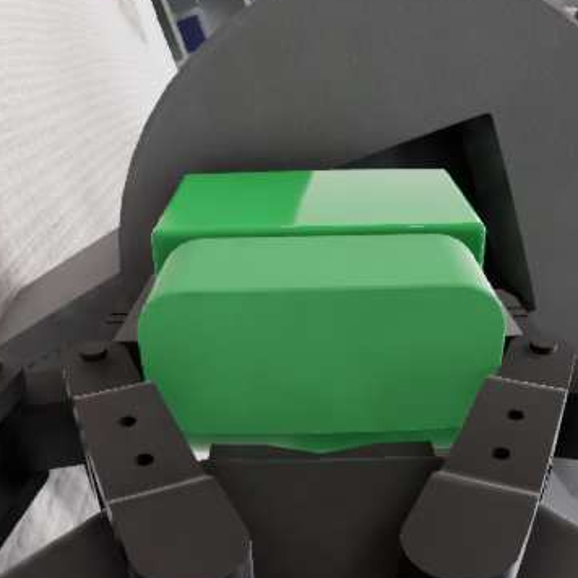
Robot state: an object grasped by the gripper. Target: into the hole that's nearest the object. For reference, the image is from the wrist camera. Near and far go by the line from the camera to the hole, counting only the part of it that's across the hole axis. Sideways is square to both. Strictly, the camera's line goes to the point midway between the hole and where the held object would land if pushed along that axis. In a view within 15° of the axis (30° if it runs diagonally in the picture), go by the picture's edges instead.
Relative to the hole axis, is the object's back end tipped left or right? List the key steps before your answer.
Leading end at [317, 291]
50 mm back along its center line: [322, 412]
If it were straight, that would be at [351, 402]
The difference has a component of 30.3 px left
At about 5.37 px/mm, that's 30.3 / 5.37 = 5.6 mm
Its back end leans asin(5.6 / 50) = 6° that way, so its leading end points right
Final answer: Left

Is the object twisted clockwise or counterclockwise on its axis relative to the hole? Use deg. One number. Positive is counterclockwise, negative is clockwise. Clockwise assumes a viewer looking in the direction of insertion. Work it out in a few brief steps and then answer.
Across its leading end, its midline runs from [193, 293] to [441, 288]
Matched to the hole, that would run from [203, 326] to [437, 252]
So it's rolled about 18° clockwise
Final answer: -18

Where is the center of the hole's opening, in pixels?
[414, 256]

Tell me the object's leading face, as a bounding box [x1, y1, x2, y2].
[182, 168, 448, 394]

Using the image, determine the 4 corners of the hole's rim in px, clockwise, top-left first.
[265, 193], [490, 110], [537, 309], [341, 386]

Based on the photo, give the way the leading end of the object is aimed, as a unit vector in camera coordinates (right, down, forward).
[0.01, -0.37, 0.93]

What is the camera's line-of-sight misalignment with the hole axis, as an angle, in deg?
27

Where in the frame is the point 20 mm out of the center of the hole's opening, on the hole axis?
[435, 285]

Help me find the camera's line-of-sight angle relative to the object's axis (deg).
27

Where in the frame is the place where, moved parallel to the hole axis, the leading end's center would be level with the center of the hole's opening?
[310, 268]

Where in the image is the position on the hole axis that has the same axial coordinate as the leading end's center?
[429, 278]
